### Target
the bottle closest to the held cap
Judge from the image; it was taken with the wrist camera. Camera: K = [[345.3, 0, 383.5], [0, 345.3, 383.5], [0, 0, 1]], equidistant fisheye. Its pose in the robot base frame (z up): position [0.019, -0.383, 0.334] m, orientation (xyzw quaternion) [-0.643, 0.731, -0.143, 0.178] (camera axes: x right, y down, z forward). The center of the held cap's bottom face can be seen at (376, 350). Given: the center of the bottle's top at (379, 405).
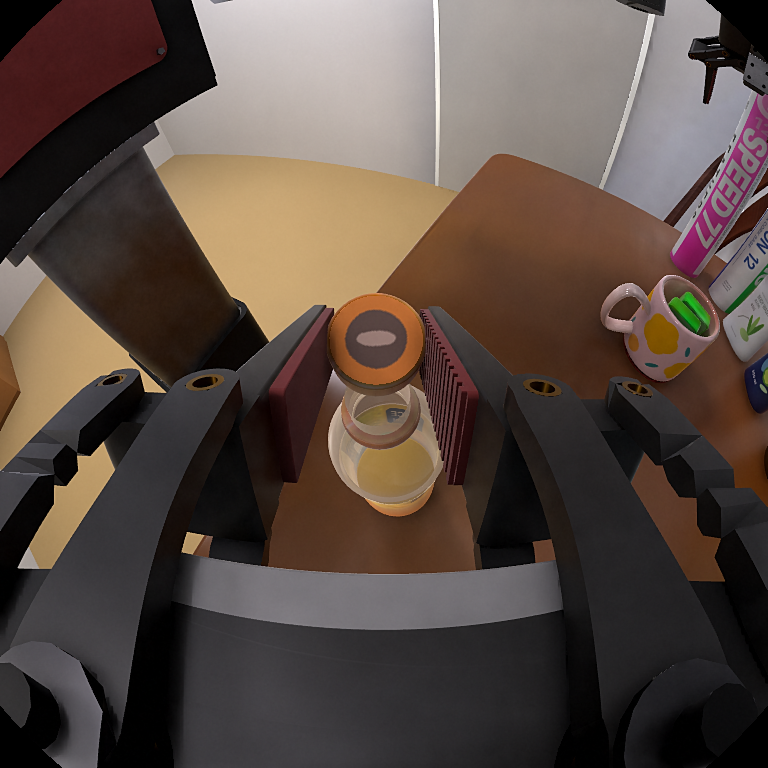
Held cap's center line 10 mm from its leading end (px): (376, 341)
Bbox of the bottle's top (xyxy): [341, 371, 418, 443]
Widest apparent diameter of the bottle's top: 78 px
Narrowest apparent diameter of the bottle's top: 71 px
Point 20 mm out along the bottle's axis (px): (374, 385)
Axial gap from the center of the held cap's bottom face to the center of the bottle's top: 3.26 cm
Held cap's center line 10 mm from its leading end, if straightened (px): (373, 334)
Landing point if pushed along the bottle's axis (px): (383, 389)

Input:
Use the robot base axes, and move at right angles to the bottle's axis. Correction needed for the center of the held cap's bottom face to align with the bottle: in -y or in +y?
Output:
+y

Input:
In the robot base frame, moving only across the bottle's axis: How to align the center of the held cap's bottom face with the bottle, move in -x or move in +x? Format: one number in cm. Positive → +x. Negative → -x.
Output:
-0.71

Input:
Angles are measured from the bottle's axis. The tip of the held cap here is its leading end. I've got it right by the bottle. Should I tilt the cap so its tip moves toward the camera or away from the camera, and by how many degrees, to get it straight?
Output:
Tip toward the camera, 17°

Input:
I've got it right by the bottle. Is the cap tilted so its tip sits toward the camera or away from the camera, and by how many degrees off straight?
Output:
Tip away from the camera, 17°

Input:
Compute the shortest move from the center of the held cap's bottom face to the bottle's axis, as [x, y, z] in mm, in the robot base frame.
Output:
[-7.1, 2.4, 0.0]

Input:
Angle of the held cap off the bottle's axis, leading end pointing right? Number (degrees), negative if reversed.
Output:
-2

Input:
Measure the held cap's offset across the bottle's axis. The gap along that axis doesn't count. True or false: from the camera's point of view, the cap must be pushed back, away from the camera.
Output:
False
